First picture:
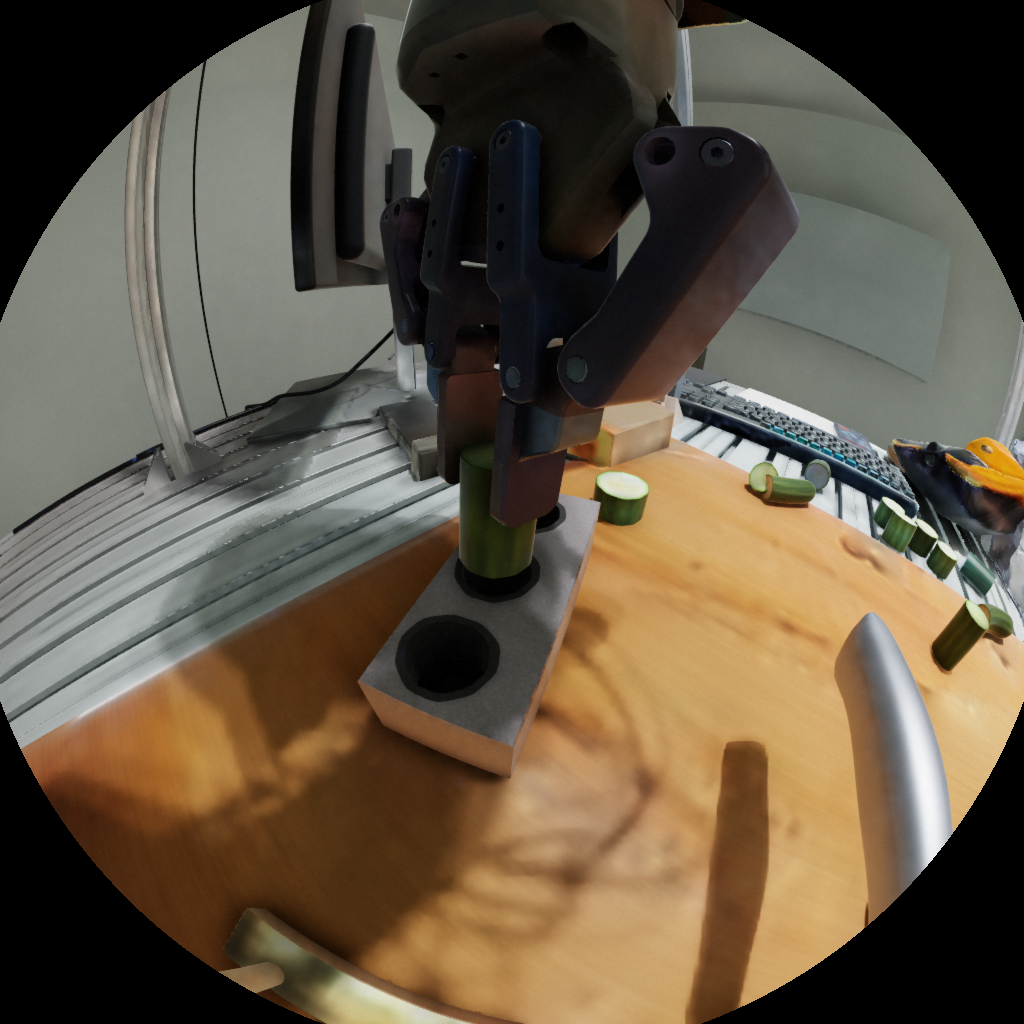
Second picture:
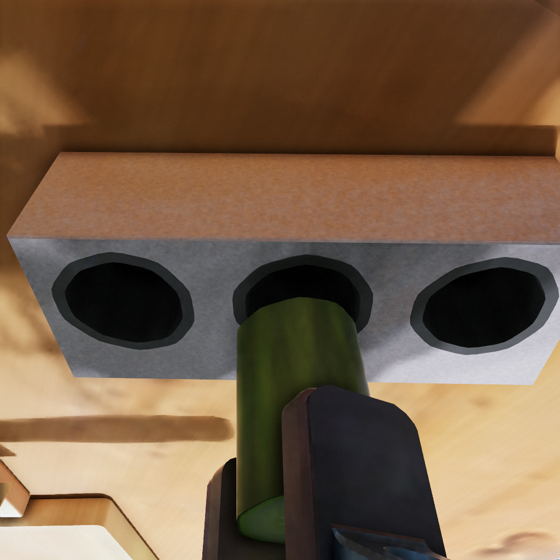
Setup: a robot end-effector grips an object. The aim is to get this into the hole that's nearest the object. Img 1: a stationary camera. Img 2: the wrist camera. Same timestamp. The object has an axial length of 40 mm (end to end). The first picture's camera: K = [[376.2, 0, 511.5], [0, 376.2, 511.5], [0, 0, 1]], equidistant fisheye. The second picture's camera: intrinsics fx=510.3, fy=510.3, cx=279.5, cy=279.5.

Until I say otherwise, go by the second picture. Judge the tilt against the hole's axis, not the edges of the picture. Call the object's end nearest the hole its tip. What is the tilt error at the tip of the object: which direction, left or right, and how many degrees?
Left, 5°

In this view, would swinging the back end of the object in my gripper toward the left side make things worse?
No

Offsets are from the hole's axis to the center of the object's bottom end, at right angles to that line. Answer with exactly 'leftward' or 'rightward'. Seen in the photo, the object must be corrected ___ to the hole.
rightward

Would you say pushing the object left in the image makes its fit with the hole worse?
Yes

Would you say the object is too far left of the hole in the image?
Yes
